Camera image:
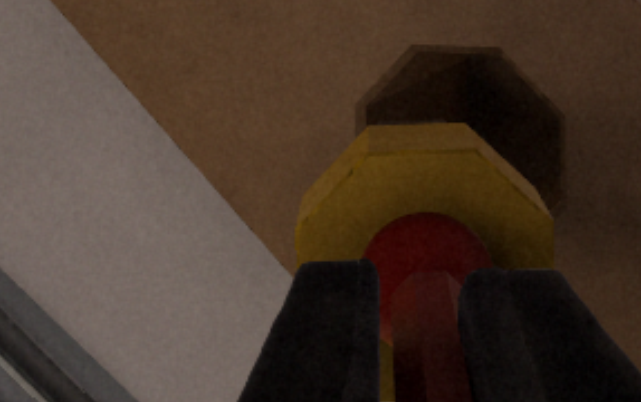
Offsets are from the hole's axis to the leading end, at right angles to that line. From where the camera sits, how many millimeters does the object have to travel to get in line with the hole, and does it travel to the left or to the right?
1.7 mm, to the left
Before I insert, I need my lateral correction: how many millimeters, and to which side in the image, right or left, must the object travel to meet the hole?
1.7 mm, left
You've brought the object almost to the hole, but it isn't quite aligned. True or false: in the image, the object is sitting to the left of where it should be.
False
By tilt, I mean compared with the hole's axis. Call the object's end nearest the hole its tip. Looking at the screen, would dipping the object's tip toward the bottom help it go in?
No
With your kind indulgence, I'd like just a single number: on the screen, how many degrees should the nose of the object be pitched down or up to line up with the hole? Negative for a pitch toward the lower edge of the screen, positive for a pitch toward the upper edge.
+3°
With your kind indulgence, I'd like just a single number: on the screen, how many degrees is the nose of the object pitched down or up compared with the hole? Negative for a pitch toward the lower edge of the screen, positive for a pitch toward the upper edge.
-3°
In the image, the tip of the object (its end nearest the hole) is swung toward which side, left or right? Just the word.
left
